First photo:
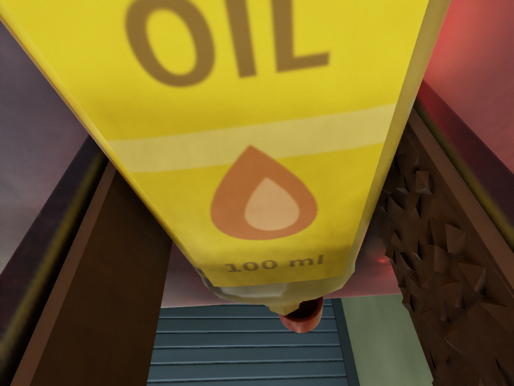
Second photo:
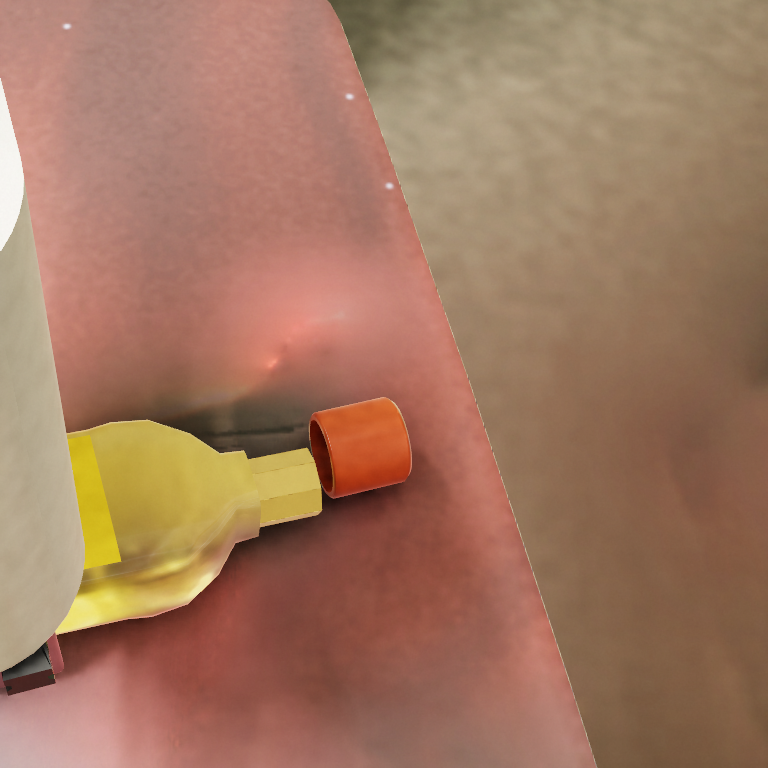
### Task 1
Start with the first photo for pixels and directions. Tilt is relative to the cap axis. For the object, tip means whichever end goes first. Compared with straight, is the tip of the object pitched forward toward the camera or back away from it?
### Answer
The tip is pitched back away from the camera.
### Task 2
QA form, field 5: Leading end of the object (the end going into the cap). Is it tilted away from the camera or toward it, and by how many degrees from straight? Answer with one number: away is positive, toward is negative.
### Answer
2°
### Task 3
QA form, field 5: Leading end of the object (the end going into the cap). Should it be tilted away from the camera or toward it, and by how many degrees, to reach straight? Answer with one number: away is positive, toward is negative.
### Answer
-2°
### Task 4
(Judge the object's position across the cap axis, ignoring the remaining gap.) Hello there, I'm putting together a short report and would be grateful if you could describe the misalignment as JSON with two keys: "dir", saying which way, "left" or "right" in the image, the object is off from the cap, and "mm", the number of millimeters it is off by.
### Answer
{"dir": "left", "mm": 6}
